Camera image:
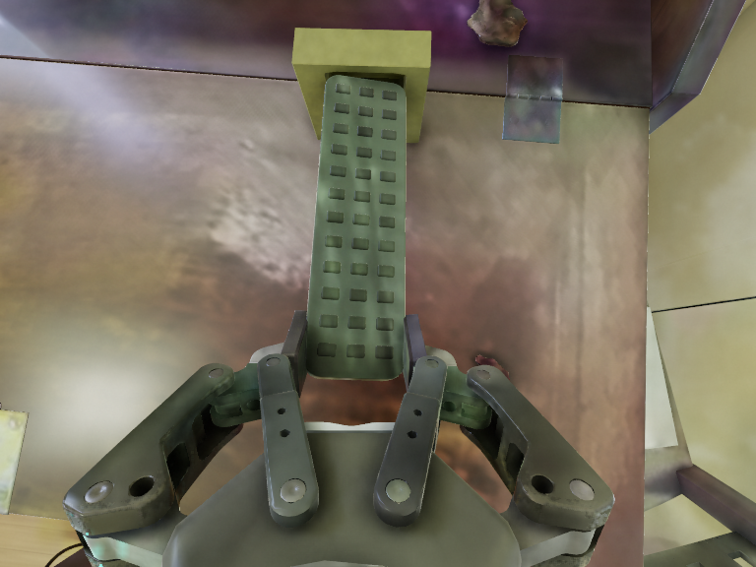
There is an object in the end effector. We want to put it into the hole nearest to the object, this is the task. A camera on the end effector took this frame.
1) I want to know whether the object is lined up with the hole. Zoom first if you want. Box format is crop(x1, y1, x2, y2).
crop(180, 0, 610, 430)
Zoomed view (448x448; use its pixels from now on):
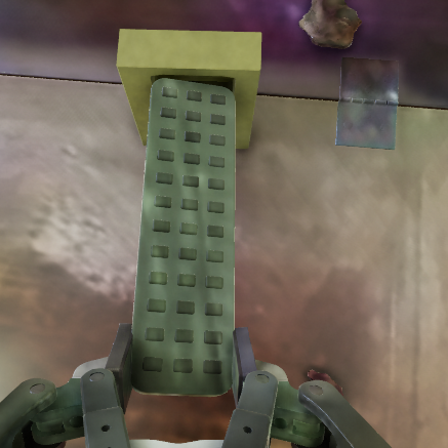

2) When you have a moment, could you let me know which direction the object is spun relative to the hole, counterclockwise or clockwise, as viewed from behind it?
Clockwise

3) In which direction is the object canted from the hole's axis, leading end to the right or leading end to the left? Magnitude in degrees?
left, 0.8°
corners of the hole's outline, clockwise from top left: (149, 74), (236, 76), (234, 101), (155, 98)
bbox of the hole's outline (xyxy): [149, 74, 236, 101]
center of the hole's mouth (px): (193, 88)

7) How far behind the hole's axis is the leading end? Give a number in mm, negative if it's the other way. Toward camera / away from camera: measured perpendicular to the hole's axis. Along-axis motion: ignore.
0
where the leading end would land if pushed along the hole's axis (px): (192, 88)
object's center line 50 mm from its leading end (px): (189, 170)
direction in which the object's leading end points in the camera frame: [0.02, -0.96, 0.29]

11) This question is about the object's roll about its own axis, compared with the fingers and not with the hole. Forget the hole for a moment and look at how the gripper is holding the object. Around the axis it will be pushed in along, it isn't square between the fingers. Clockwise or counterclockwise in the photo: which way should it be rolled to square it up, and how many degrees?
counterclockwise, 7.5 degrees

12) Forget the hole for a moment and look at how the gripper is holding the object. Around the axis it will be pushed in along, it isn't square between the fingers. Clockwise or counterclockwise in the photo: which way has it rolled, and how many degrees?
clockwise, 7.5 degrees

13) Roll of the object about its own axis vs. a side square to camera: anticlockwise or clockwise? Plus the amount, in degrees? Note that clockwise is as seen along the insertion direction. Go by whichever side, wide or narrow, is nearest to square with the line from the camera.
clockwise, 5.6°
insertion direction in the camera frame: [0.05, -0.99, 0.17]

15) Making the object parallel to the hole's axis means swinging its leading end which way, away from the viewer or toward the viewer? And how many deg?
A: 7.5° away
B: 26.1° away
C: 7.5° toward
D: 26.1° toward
C

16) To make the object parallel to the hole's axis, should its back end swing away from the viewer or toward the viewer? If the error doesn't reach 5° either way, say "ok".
away
